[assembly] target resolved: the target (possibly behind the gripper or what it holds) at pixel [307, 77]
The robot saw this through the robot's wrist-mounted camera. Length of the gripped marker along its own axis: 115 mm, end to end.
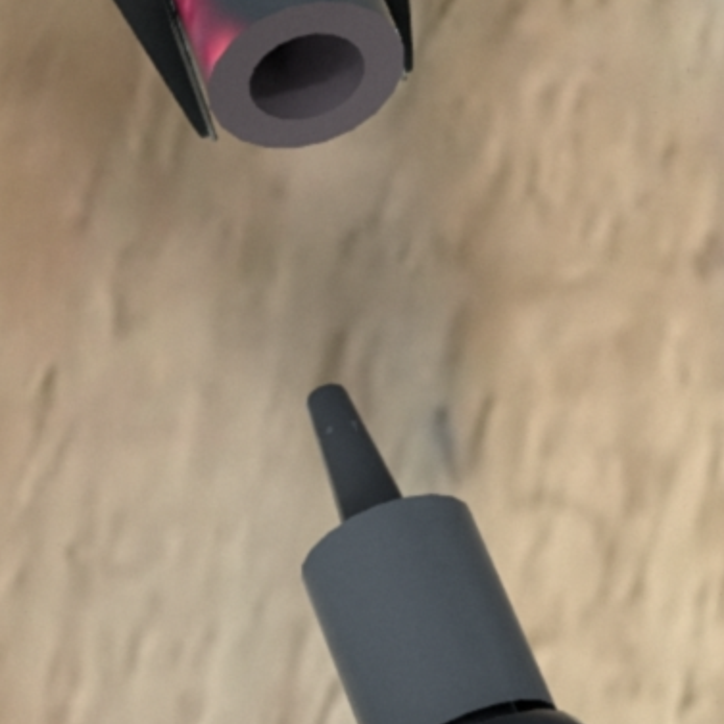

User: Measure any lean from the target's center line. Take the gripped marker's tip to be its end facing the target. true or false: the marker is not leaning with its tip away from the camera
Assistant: true
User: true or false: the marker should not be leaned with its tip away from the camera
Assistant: false
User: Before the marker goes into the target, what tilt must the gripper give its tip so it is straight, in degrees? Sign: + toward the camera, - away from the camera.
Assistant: -4°
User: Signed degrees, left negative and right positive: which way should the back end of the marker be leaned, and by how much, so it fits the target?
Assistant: -2°
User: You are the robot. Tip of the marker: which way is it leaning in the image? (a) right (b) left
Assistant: b
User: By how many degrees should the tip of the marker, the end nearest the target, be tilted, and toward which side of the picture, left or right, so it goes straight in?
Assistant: 2° to the right
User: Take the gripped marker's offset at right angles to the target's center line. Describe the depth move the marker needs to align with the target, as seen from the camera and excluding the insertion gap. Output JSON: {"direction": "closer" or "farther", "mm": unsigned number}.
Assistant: {"direction": "farther", "mm": 3}
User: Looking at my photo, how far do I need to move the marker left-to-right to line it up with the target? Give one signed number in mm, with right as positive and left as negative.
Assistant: +7 mm
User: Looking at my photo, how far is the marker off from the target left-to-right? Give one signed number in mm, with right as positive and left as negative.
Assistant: -7 mm
